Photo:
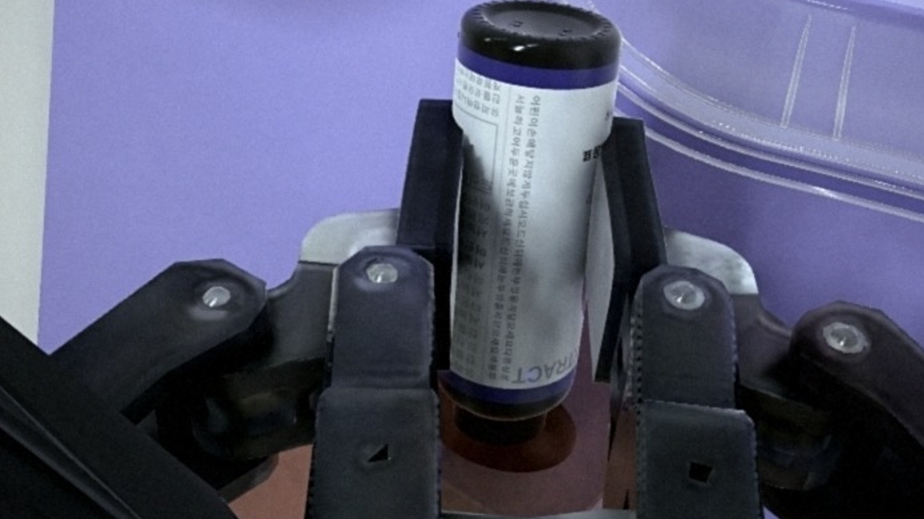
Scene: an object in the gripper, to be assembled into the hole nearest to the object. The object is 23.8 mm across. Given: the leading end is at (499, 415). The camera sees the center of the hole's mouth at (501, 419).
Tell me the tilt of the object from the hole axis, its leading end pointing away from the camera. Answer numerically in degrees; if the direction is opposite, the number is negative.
1

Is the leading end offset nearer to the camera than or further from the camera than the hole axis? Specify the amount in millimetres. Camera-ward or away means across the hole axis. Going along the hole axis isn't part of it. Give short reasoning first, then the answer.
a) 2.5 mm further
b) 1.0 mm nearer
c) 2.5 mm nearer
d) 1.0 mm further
Leading end at (499, 415), hole at (501, 419)
Gap along the axis ≈ 2.4 mm
Pushed straight in, it lands at (496, 426)
Its miss has a component of 8.7 px nearer to the camera
Scale that way ≈ 3.48 px/mm
Offset = 8.7 / 3.48 = 2.5 mm
Final answer: c

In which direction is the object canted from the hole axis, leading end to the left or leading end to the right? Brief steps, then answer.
Leading end at (499, 415)
50 mm back along its center line: (528, 147)
If it were straight, that would be at (575, 155)
The difference has a component of 46.9 px to the left
At about 6.59 px/mm, that's 46.9 / 6.59 = 7.1 mm
Its rear end leans asin(7.1 / 50) = 8° that way, so its leading end points to the right
Final answer: Right
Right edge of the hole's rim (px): (576, 441)
